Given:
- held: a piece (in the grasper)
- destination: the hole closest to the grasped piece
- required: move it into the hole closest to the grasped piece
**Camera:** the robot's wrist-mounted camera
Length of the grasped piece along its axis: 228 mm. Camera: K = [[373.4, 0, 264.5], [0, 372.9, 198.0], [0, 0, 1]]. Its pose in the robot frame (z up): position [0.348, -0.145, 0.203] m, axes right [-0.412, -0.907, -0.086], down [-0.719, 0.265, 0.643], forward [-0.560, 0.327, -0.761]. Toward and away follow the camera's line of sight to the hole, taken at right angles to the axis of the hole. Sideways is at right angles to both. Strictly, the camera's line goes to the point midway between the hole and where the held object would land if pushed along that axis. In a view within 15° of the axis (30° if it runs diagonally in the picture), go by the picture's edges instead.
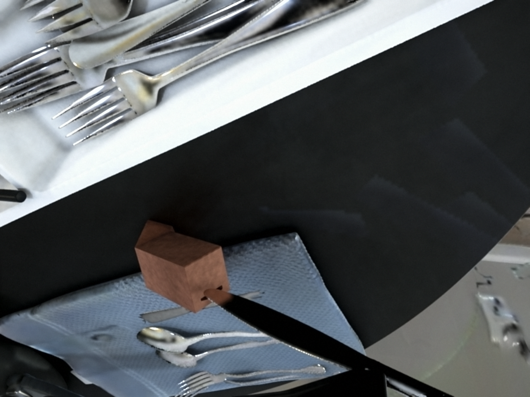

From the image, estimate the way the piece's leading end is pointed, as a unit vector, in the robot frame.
[0.01, 0.84, -0.54]
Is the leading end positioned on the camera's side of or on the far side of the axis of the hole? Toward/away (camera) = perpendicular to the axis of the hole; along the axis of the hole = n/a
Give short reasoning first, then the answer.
Leading end at [205, 290], hole at [212, 294]
Gap along the axis ≈ 3.7 mm
Pushed straight in, it lands at [202, 288]
Its miss has a component of 11.4 px towards the camera
Scale that way ≈ 1.13 px/mm
Offset = 11.4 / 1.13 = 10.1 mm
So: camera's side
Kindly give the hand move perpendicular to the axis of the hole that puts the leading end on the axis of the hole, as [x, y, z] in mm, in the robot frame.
[-9.8, -1.4, -2.3]
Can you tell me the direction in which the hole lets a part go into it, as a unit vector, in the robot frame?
[0.00, 0.85, -0.52]
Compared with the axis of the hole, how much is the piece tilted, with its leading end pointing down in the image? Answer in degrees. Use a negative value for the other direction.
-1
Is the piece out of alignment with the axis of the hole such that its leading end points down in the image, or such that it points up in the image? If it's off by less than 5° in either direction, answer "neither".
neither
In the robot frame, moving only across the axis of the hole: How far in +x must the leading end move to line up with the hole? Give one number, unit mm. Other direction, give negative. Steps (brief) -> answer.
Move down in the image ≈ 0.5 mm, along [-0.31, 0.50, 0.81]
Move away from the camera ≈ 10.2 mm, along [-0.95, -0.16, -0.27]
x: 0.5 × -0.31 + 10.2 × -0.95 = -9.8 mm
So: -9.8
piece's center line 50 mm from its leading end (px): [262, 317]
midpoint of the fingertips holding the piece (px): [368, 379]
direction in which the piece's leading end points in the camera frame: [-0.72, -0.13, 0.68]
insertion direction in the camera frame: [-0.73, -0.11, 0.68]
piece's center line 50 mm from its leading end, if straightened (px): [262, 315]
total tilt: 1°
